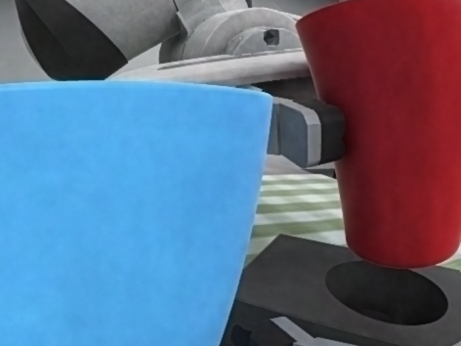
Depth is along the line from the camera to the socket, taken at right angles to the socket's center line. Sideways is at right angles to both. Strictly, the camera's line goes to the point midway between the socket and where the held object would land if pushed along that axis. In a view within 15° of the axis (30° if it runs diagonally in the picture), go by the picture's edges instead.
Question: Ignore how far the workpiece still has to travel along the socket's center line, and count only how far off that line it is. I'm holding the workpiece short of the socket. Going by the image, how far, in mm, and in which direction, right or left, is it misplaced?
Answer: 1.6 mm, right

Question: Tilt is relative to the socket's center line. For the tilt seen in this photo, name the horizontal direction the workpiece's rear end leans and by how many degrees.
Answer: Left, 8.6°
